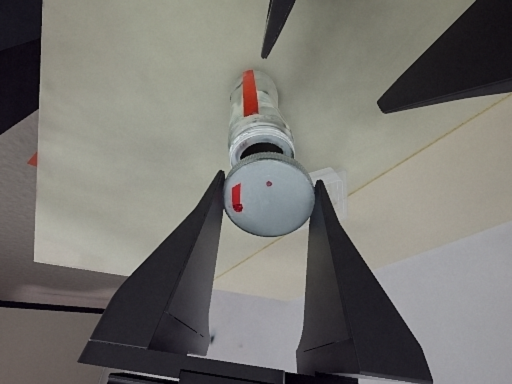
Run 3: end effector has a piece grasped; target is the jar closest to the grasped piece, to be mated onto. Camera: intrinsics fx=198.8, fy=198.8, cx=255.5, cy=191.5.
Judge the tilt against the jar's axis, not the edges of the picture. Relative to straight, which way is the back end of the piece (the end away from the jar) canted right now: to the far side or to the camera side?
Camera side
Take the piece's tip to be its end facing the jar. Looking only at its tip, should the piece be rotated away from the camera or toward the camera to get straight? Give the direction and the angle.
Toward the camera, 18°
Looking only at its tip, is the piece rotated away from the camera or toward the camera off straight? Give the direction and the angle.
Away from the camera, 18°
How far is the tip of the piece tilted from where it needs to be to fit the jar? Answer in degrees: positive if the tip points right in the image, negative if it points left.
+6°
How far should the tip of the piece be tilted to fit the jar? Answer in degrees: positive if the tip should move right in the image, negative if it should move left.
-6°
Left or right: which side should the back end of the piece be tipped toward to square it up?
Right
